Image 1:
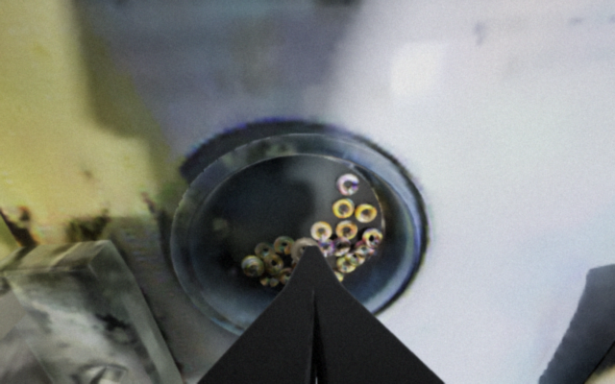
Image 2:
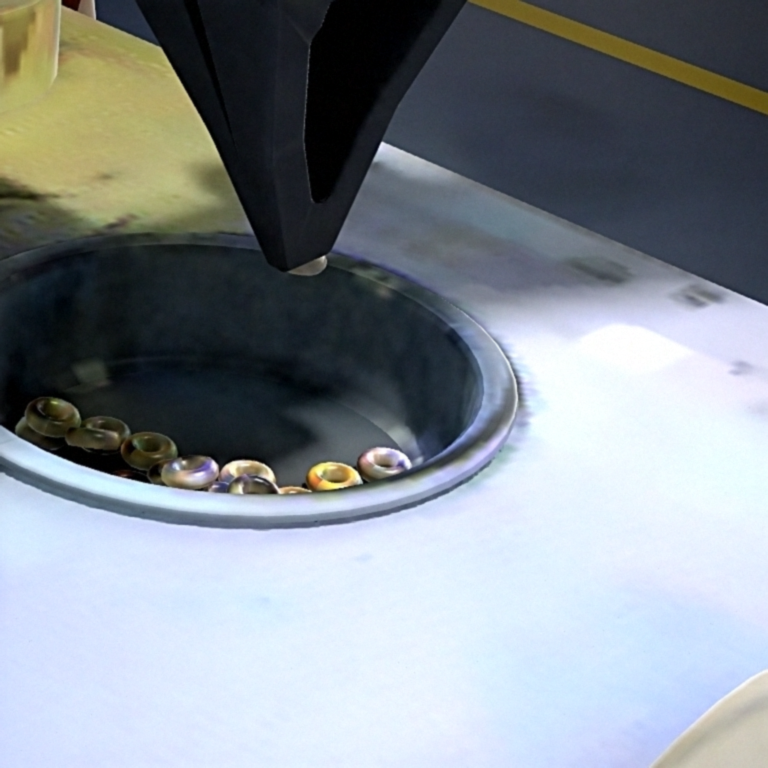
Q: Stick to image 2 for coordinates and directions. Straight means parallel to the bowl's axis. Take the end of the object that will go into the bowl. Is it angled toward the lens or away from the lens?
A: Toward the lens
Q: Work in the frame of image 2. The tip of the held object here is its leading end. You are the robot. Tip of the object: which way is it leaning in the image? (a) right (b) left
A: b
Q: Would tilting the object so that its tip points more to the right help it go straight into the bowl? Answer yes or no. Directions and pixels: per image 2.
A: yes
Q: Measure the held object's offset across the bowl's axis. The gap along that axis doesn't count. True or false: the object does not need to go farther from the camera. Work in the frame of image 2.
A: True
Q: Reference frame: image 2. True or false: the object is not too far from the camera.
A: False
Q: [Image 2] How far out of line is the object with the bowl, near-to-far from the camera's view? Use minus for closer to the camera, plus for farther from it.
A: +12.9 mm
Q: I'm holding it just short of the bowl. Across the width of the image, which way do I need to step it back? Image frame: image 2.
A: To the left.
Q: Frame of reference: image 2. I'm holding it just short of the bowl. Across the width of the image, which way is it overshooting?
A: To the right.
